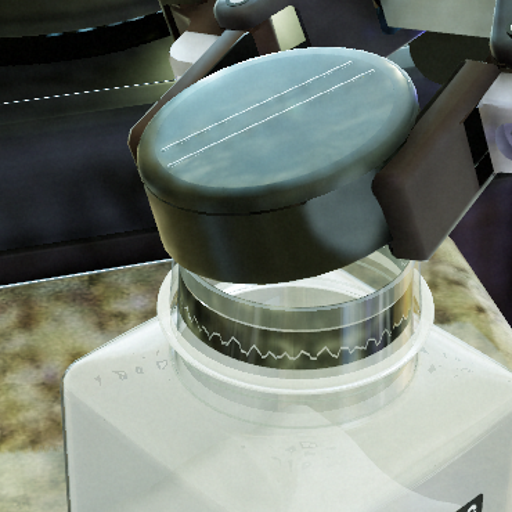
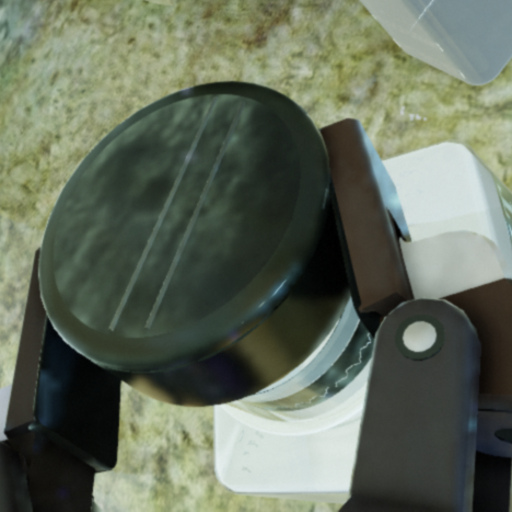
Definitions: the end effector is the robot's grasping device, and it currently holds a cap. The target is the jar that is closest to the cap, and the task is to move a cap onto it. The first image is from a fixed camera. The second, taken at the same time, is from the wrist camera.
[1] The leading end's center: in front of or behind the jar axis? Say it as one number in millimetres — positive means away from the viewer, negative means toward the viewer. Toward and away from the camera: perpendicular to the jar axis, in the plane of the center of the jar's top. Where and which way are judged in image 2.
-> -0.2
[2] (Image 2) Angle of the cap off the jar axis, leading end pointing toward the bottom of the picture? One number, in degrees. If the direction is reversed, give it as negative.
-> 14
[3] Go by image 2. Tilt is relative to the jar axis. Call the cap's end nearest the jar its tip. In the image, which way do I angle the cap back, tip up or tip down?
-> Tip up
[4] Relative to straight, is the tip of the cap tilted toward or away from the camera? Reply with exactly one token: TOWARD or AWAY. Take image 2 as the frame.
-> AWAY
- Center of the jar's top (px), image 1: (296, 238)
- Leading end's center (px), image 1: (296, 201)
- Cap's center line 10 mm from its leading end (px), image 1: (284, 159)
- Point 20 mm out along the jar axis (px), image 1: (298, 152)
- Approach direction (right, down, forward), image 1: [0.02, 0.83, 0.56]
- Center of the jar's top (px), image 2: (247, 272)
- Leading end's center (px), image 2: (221, 259)
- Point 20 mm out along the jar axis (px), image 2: (180, 240)
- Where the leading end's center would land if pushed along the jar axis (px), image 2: (248, 271)
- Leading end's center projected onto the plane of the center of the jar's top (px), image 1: (295, 238)
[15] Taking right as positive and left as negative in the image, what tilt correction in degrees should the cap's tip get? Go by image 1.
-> -14°
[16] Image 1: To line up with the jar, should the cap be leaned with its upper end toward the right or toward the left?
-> Its upper end should be leaned toward the right.
